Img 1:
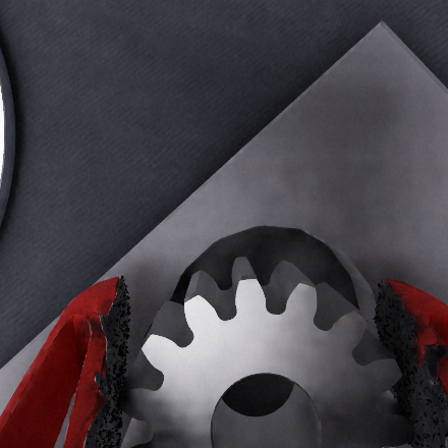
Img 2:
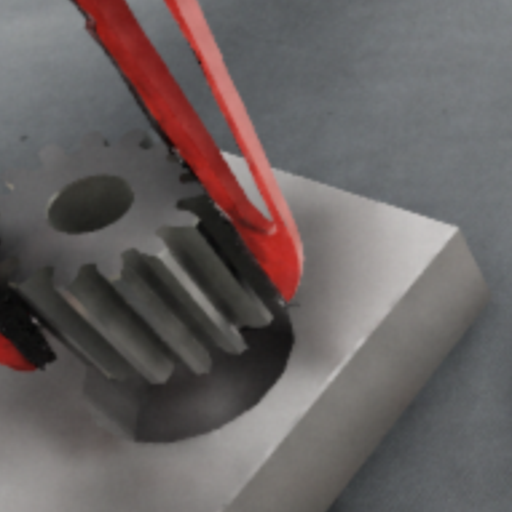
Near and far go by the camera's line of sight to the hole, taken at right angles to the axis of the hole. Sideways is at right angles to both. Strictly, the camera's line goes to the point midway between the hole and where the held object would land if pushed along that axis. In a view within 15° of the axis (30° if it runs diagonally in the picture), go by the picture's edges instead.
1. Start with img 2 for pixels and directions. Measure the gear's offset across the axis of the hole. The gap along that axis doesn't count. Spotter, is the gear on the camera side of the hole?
No
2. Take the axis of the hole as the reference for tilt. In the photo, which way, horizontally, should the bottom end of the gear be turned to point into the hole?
Right
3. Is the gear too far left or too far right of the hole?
right
